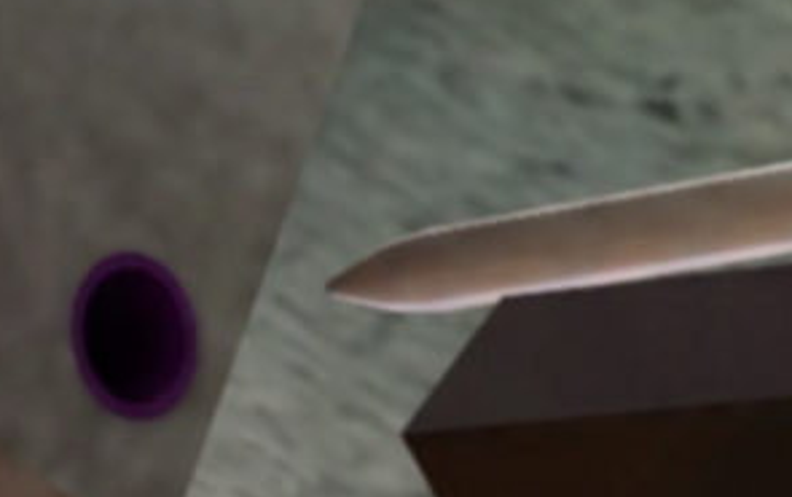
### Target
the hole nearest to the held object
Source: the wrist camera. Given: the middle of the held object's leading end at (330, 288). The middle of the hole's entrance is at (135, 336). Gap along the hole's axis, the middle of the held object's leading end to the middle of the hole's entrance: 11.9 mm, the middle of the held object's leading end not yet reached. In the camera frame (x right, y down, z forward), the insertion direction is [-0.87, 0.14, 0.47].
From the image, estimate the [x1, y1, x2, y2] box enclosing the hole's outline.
[82, 267, 186, 405]

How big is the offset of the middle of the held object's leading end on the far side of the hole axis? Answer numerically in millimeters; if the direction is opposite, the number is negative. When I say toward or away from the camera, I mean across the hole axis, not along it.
4.9

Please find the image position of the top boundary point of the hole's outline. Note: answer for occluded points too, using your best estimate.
(124, 267)

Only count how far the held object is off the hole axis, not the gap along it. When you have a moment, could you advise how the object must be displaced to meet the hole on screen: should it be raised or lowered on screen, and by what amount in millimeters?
Lowered, 1.0 mm

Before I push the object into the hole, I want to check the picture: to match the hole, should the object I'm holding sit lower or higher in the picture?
lower

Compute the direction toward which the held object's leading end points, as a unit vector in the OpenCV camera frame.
[-0.88, 0.15, 0.45]

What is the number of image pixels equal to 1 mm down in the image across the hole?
16.1

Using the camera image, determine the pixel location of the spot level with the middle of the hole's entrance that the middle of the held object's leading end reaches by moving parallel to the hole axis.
(189, 310)

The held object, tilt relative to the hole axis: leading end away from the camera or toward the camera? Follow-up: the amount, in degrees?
1 degree toward

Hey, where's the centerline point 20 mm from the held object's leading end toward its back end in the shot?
(588, 244)
